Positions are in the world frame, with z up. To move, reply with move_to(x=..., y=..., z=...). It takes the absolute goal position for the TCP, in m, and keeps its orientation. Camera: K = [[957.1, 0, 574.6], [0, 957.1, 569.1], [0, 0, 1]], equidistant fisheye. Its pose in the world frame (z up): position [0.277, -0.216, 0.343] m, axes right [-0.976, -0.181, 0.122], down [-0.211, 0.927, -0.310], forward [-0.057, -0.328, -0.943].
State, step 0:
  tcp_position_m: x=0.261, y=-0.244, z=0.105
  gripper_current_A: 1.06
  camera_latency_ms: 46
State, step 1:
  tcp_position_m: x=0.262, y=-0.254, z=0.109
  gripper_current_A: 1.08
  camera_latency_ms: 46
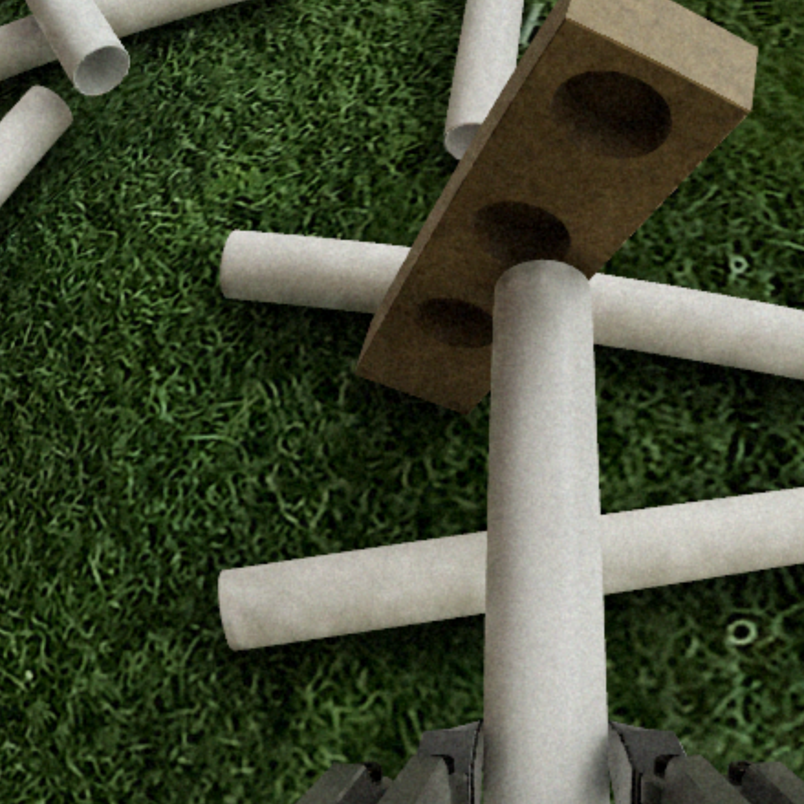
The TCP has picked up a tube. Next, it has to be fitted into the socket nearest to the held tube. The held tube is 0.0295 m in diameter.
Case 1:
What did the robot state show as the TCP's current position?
x=0.262, y=-0.254, z=0.109
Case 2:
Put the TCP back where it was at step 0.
move_to(x=0.261, y=-0.244, z=0.105)
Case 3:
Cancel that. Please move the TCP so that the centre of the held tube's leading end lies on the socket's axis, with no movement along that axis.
move_to(x=0.272, y=-0.254, z=0.127)
